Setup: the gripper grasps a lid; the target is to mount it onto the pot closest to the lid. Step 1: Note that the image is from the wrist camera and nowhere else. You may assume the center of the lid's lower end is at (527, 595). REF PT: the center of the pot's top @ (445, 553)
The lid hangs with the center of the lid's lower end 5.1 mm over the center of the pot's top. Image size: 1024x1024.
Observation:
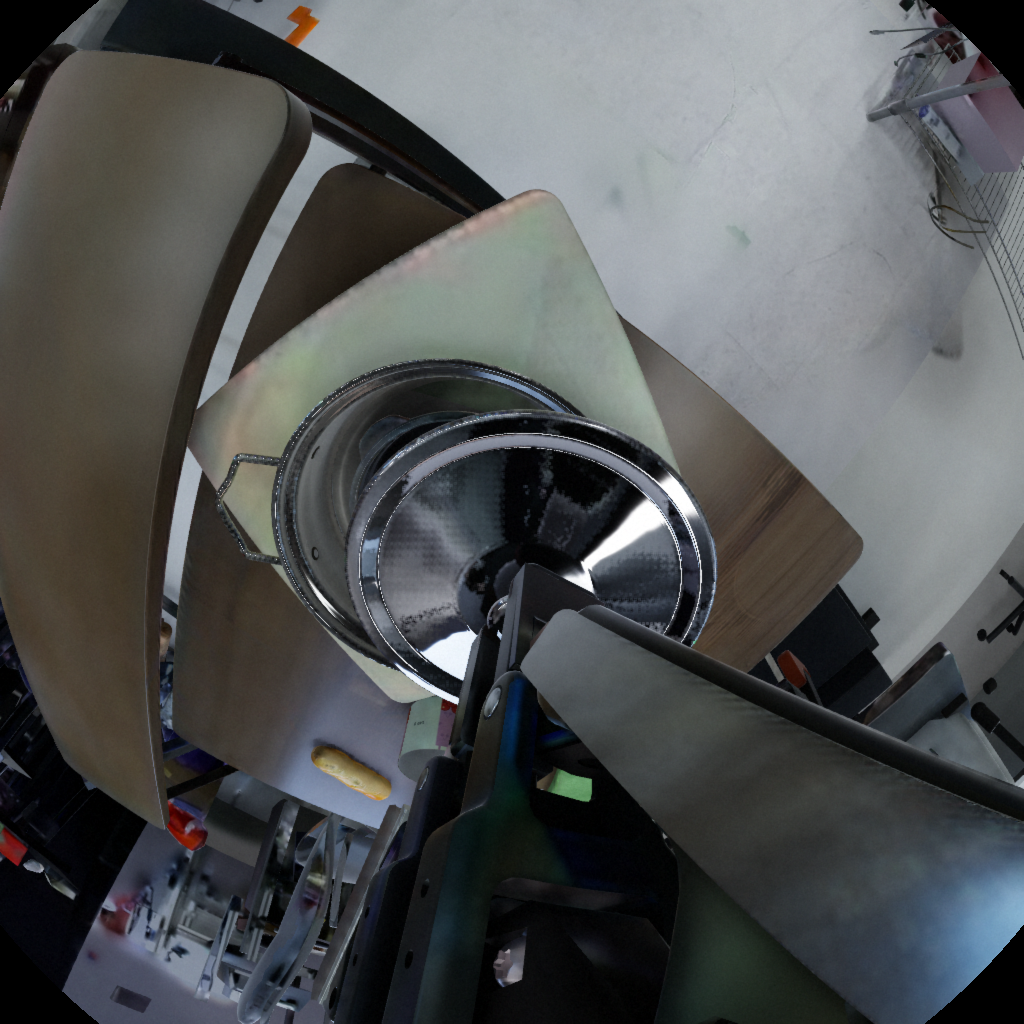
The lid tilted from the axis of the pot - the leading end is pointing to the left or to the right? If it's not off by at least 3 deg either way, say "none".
Right
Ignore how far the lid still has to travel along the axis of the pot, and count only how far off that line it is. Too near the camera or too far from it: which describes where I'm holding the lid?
Too far from it.
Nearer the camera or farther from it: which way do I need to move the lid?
Nearer the camera.
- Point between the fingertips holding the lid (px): (535, 616)
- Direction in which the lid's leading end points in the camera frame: [0.09, -0.45, 0.89]
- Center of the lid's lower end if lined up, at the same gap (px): (443, 564)
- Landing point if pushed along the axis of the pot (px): (527, 584)
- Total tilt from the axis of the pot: 5 deg
